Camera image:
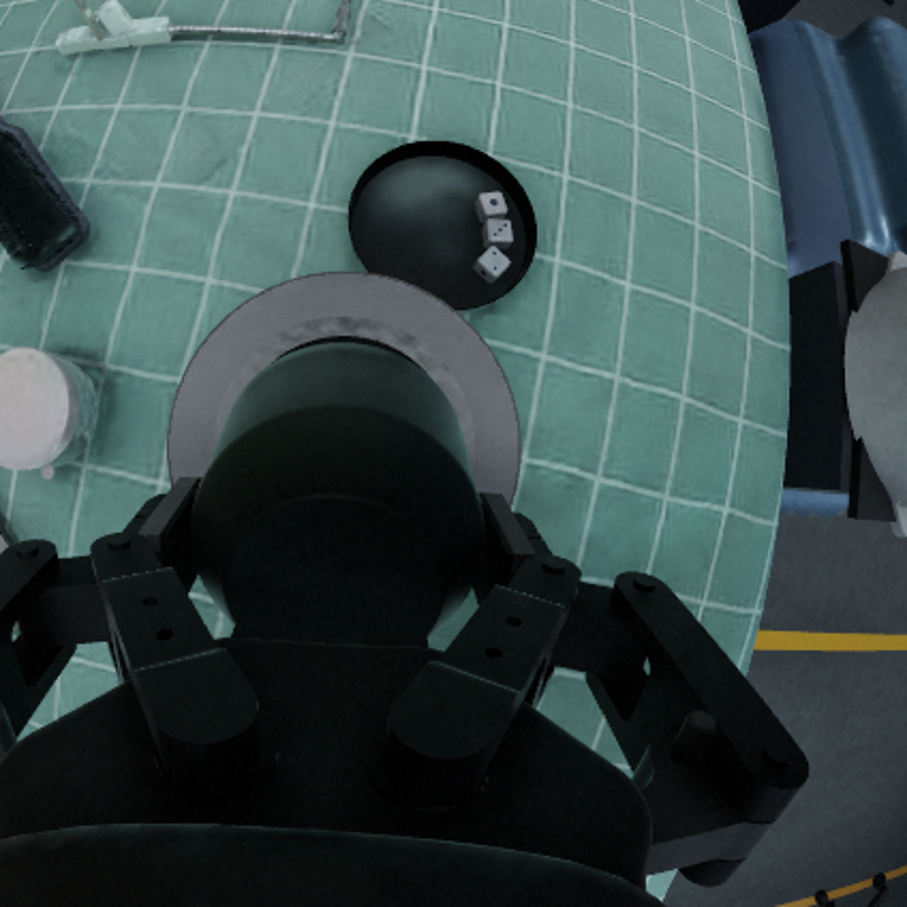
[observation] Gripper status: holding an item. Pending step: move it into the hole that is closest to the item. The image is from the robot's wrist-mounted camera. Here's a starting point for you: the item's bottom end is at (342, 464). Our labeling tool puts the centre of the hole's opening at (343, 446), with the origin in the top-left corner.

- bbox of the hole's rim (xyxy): [232, 335, 455, 558]
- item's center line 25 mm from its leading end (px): (339, 501)
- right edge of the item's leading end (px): (464, 465)
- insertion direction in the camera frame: [0.02, -0.06, 1.00]
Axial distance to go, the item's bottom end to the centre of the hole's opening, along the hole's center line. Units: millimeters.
Unclear when looking along the axis: roughly 2 to 22 mm. A side view would help.
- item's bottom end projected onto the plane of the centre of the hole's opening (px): (342, 463)
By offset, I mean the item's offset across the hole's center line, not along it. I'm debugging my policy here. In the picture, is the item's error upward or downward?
Downward
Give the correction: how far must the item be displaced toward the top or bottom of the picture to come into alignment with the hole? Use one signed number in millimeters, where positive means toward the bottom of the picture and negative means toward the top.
-5.9 mm
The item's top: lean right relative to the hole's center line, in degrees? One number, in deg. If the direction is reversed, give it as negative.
-1
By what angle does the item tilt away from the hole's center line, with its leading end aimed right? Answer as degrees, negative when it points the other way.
1
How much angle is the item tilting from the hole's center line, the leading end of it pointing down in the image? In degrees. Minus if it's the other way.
-24
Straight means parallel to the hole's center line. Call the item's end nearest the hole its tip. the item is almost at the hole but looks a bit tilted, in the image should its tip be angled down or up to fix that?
its tip should be angled down.
